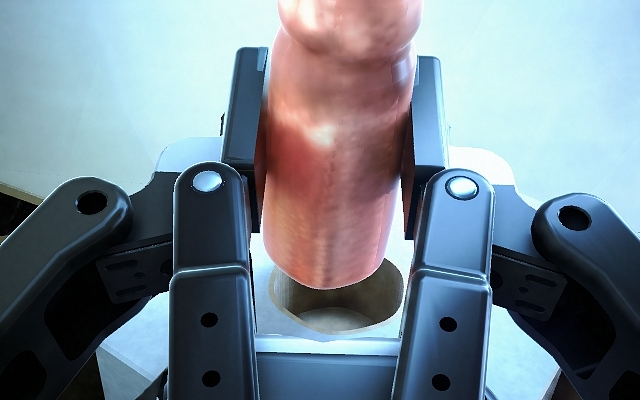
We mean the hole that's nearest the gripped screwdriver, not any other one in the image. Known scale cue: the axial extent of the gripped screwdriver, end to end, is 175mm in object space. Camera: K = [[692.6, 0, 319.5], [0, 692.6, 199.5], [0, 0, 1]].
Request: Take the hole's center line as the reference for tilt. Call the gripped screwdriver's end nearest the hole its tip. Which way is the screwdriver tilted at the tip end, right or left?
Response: Left

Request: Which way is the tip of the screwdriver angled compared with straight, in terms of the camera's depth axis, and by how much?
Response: Away from the camera, 14°

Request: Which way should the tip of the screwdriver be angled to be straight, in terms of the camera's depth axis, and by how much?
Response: Toward the camera, 14°

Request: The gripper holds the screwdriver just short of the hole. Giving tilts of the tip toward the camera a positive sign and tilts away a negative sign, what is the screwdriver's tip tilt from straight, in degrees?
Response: -14°

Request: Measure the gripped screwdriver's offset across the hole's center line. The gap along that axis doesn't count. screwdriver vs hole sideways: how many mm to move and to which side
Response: 4.7 mm, right

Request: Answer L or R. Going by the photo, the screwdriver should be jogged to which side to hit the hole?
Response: R
